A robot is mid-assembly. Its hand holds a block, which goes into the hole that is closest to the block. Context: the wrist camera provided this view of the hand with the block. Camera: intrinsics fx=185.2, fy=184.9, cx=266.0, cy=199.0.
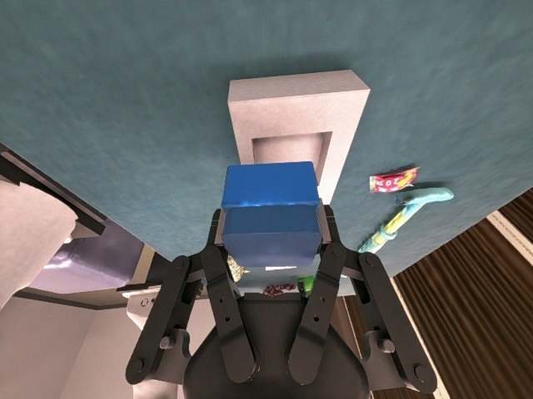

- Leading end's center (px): (271, 190)
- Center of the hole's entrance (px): (290, 165)
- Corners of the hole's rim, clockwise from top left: (251, 138), (332, 131), (319, 186), (258, 191)
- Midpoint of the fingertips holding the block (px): (272, 207)
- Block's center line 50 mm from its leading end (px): (272, 244)
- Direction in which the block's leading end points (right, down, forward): [0.01, -0.80, 0.61]
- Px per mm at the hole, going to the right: 1.0
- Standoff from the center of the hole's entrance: 30 mm
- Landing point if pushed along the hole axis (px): (269, 167)
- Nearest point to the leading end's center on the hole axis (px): (295, 188)
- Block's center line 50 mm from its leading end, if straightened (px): (278, 243)
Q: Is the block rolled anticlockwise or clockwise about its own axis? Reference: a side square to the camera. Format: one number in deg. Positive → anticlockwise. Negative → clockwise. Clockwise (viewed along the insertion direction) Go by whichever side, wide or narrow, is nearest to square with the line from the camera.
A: 3
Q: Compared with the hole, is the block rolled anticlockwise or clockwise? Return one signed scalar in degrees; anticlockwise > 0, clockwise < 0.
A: 1
